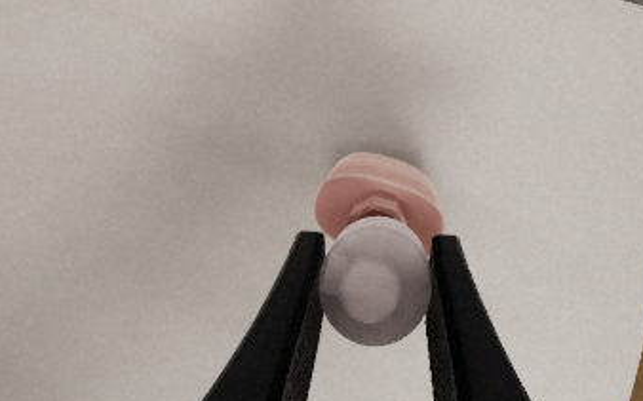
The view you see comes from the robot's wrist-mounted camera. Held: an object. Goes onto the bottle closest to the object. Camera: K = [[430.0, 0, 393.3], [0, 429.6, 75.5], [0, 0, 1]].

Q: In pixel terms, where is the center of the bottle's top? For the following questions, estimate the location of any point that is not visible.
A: x=375, y=237
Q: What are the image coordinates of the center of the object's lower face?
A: x=377, y=267
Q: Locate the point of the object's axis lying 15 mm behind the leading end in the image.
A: x=374, y=287
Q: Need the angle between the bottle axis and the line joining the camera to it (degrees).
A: 17°
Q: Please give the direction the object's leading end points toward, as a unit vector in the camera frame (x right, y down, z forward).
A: [0.01, 0.14, 0.99]
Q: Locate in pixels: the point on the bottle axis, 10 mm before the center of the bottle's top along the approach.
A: x=373, y=248
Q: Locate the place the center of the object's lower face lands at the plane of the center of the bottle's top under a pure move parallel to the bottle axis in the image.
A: x=380, y=239
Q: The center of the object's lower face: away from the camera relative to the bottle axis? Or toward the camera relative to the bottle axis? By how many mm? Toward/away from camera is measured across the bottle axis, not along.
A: Away, 0.3 mm
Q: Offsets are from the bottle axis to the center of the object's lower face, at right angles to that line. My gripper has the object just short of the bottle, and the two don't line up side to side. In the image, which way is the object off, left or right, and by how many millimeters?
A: Right, 1.7 mm
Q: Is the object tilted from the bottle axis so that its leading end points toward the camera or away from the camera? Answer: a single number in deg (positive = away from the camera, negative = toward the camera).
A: 4
